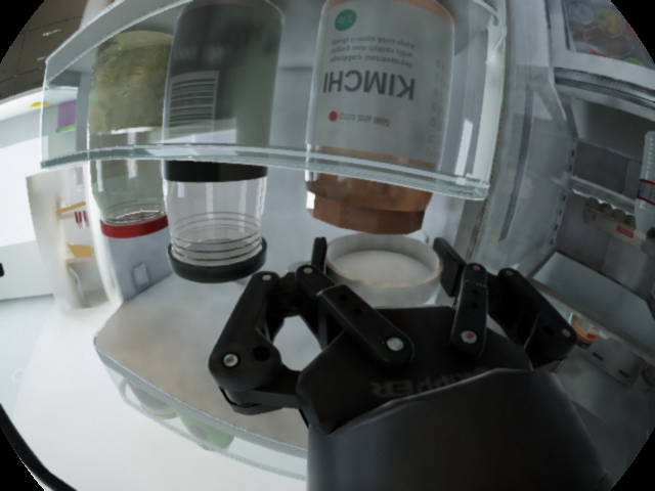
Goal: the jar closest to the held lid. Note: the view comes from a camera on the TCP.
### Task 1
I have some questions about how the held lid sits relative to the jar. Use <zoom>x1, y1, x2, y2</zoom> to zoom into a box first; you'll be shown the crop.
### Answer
<zoom>310, 120, 560, 370</zoom>
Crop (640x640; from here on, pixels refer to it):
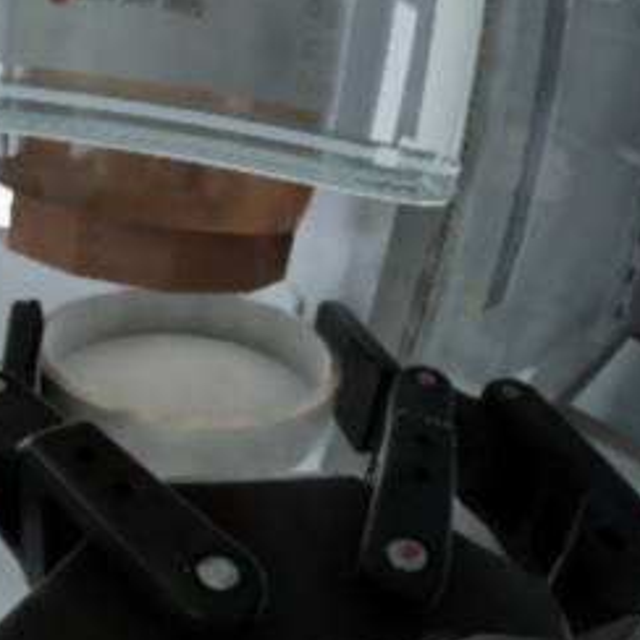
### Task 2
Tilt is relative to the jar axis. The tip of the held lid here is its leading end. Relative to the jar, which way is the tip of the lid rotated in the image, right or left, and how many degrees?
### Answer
Left, 6 degrees
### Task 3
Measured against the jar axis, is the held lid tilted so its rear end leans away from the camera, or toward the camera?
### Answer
Away
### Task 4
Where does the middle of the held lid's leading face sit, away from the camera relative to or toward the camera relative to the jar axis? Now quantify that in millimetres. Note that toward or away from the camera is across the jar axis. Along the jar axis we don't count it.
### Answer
Can't tell exactly from this view: probably between 3 mm toward and 8 mm away. I'd look again from closer, or from another side.
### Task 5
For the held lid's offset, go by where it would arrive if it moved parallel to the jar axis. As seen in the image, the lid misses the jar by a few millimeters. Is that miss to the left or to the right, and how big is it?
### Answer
To the right, 15 mm
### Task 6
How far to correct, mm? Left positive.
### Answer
15 mm
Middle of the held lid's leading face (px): (188, 340)
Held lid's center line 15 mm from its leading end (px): (182, 395)
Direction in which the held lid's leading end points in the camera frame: [0.00, -0.91, -0.41]
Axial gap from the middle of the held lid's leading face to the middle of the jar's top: 22 mm
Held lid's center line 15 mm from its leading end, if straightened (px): (176, 396)
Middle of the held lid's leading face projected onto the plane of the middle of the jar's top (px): (205, 253)
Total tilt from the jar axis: 7°
